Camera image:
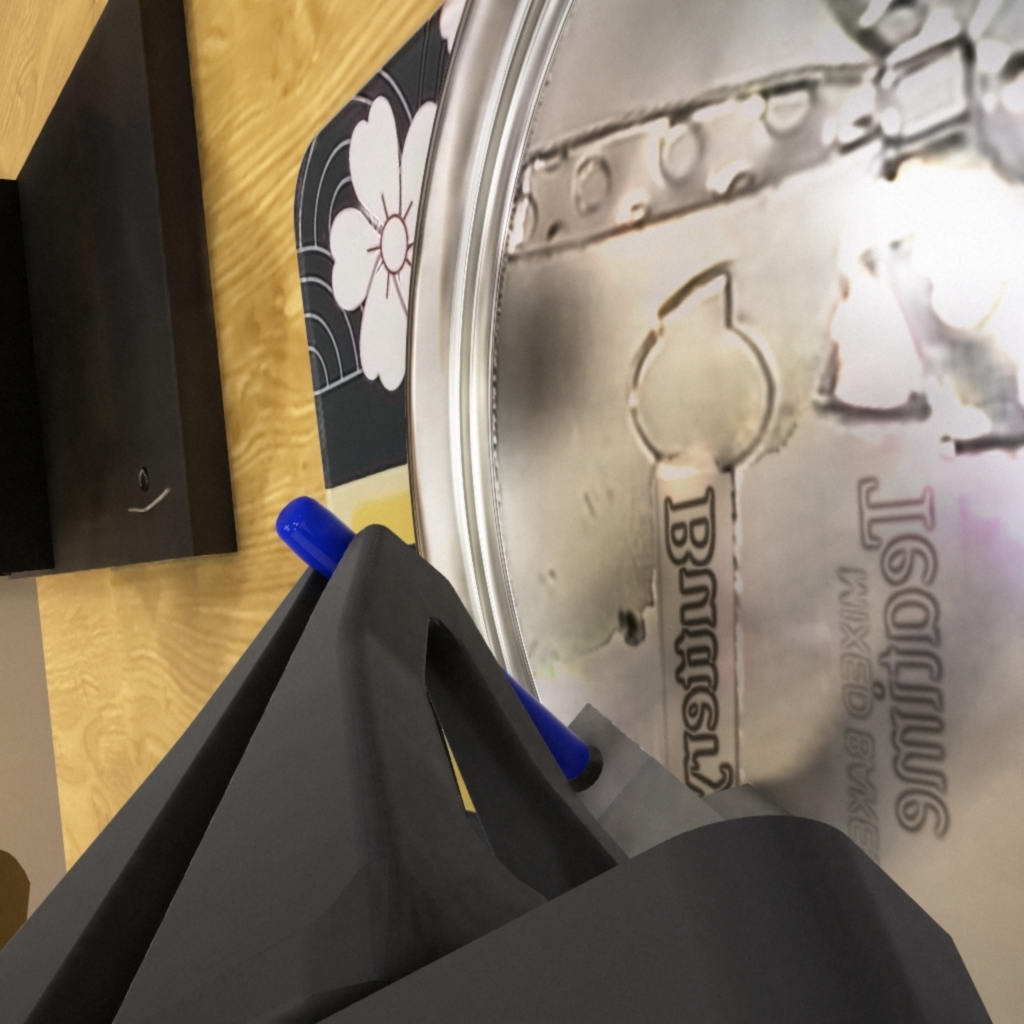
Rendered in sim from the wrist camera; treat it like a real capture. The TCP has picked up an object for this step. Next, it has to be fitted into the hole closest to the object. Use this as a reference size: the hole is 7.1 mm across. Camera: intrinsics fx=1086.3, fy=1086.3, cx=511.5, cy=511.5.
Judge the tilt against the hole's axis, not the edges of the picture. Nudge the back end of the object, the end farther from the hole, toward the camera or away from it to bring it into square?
Toward the camera
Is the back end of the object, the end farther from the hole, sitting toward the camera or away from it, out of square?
Away from it
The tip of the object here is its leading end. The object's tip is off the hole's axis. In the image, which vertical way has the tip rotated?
Down
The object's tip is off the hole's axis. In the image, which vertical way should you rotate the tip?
Up
